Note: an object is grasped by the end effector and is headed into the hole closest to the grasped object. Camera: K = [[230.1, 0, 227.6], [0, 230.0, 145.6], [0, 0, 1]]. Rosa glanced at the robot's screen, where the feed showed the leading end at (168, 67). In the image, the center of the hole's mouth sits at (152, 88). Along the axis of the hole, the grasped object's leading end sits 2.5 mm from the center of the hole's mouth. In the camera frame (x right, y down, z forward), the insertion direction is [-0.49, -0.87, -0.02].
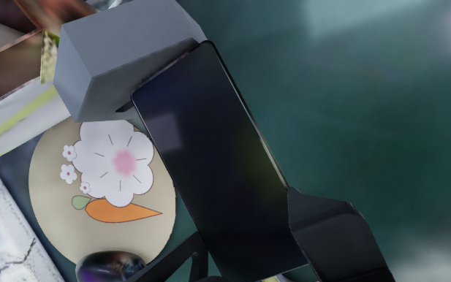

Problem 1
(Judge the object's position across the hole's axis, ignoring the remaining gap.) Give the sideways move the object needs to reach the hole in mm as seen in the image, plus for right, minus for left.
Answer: -18 mm

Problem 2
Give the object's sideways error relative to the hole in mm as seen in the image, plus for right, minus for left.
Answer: +18 mm

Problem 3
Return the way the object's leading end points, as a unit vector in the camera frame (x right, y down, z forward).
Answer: [-0.46, -0.89, 0.02]

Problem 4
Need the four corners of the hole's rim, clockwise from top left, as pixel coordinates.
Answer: (113, 112), (186, 60), (193, 64), (124, 112)

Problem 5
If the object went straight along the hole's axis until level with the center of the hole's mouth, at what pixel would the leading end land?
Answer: (166, 64)

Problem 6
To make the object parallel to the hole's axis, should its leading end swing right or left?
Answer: left

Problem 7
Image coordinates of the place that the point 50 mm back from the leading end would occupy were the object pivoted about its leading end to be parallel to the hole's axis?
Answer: (204, 131)

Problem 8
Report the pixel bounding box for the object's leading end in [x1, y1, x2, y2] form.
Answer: [128, 37, 211, 93]

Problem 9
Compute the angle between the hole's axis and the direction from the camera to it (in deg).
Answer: 71 degrees

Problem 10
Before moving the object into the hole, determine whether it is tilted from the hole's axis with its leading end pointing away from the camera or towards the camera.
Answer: away

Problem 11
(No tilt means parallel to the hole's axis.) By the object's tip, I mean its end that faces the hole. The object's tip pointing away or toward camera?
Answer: away

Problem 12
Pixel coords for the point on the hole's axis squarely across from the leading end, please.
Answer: (154, 91)

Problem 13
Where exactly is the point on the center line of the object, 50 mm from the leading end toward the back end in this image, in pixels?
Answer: (202, 132)

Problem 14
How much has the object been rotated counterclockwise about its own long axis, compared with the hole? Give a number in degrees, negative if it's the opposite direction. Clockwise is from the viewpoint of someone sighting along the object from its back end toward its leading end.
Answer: 0

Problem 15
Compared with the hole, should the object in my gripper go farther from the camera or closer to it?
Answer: It should go farther from the camera.

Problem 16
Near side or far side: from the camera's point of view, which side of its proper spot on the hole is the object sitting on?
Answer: Near side
